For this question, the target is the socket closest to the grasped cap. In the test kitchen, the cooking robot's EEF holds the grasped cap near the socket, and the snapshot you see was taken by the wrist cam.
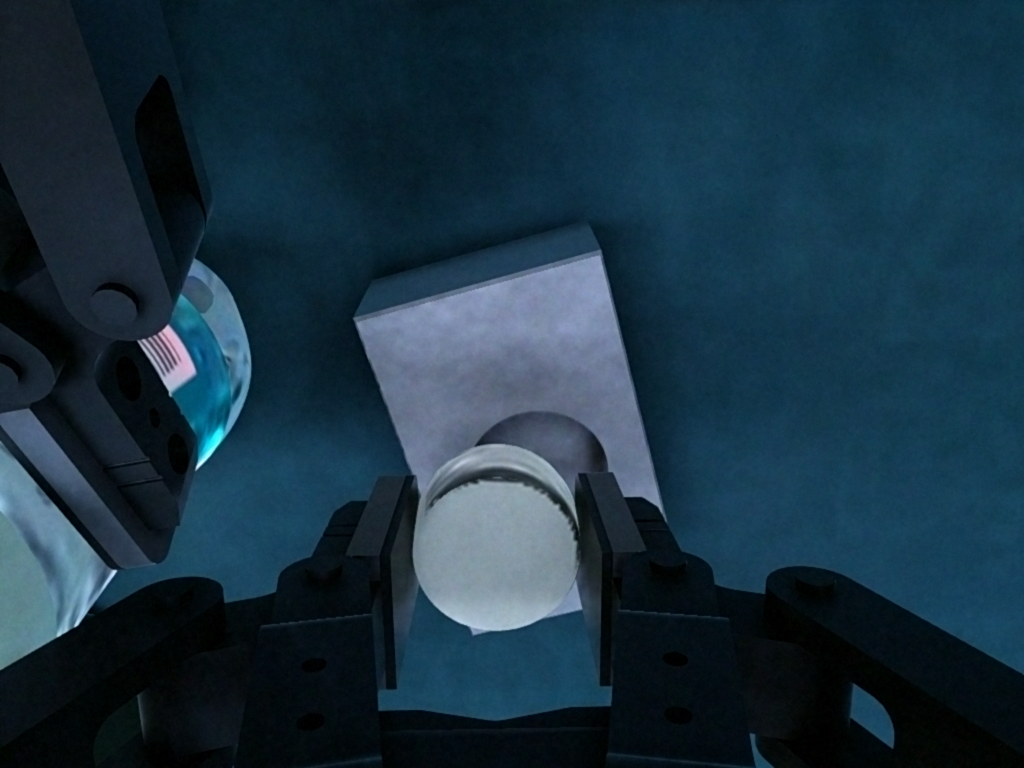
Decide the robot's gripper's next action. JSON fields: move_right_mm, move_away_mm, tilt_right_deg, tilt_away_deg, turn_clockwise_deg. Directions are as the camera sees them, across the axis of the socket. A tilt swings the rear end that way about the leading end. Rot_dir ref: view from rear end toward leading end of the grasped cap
{"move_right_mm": 9.3, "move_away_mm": 8.0, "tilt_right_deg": -1, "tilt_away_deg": 10, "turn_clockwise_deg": 0}
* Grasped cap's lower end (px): [496, 515]
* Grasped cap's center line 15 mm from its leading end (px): [497, 547]
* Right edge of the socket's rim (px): [608, 472]
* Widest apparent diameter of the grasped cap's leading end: 151 px
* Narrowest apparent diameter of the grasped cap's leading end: 141 px
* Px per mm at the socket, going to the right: 4.2
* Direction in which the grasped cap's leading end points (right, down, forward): [-0.02, -0.23, 0.97]
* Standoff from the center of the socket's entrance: 30 mm
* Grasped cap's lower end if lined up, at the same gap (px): [544, 547]
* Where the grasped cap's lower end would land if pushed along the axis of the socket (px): [496, 446]
